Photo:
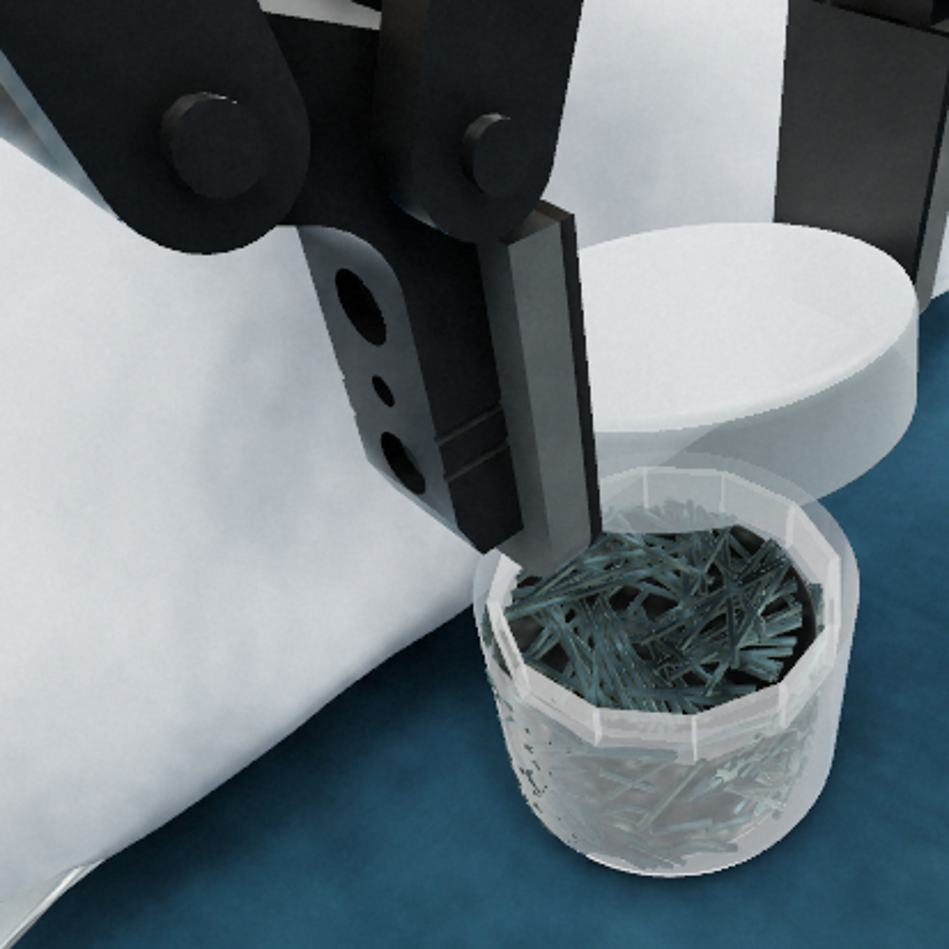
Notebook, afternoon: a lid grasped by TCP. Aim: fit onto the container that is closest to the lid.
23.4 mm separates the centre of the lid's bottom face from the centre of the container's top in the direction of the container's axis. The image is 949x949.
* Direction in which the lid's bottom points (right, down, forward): [0.13, 0.77, 0.62]
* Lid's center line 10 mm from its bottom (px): (681, 325)
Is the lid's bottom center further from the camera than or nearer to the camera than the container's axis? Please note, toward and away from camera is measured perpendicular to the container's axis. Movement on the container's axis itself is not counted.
Further
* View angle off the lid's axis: 61°
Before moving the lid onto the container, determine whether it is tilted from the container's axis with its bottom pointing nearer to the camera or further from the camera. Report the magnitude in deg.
7° nearer
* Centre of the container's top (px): (666, 579)
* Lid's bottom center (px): (692, 400)
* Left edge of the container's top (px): (490, 583)
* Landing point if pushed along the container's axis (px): (694, 536)
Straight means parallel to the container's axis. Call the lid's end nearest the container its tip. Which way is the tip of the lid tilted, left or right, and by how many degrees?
Right, 7 degrees
